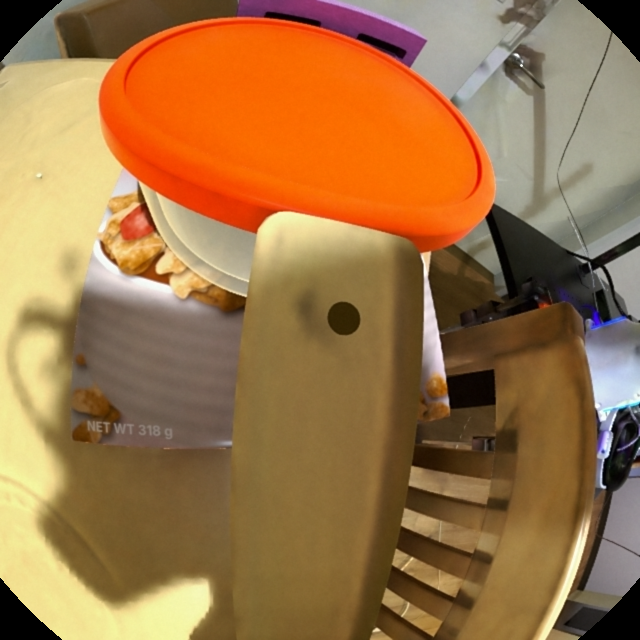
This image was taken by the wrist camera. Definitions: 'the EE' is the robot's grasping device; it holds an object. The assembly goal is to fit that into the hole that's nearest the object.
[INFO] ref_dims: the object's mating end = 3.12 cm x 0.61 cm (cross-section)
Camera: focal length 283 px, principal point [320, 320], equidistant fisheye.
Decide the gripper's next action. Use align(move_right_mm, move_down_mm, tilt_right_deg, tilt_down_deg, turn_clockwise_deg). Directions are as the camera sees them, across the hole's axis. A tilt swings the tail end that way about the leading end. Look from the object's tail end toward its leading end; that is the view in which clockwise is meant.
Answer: align(-13.2, -0.2, 8, -3, 4)
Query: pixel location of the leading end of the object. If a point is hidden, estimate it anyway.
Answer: [345, 231]
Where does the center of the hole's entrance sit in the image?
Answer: [292, 21]
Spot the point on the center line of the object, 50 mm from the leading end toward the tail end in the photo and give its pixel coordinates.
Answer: [322, 516]
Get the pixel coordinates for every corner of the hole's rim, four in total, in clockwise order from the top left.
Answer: [265, 10], [322, 21], [317, 33], [262, 23]
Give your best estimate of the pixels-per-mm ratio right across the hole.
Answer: 1.7
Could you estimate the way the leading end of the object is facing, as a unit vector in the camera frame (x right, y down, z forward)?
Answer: [0.09, -0.97, 0.25]
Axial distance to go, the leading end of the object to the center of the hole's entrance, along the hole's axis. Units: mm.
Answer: Hard to tell from nearly end-on: about 157 to 178 mm. A side view would help.
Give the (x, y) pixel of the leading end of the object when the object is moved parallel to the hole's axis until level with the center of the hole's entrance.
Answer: [314, 21]
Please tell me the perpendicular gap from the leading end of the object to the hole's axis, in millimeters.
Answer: 13.2 mm
